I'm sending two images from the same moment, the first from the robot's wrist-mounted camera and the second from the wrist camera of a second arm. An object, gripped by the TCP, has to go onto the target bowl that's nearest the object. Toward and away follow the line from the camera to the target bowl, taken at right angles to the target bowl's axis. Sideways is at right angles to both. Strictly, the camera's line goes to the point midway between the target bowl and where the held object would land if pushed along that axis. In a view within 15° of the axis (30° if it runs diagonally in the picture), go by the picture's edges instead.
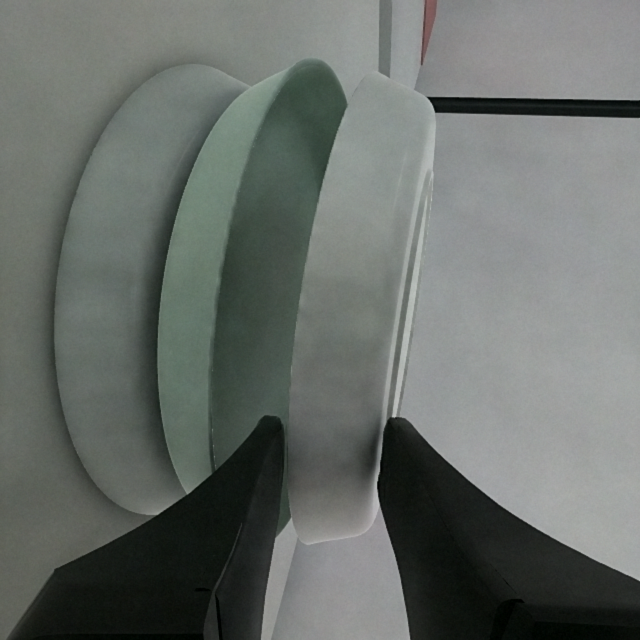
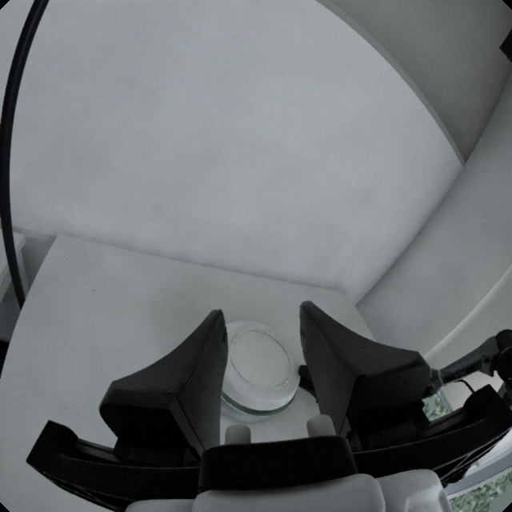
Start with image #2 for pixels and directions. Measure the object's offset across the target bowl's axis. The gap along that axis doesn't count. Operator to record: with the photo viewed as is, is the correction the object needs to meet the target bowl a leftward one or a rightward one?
Rightward
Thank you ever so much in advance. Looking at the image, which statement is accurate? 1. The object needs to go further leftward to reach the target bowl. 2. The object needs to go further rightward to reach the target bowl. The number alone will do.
2
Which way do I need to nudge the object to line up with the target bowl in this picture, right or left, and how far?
Right, 9 mm
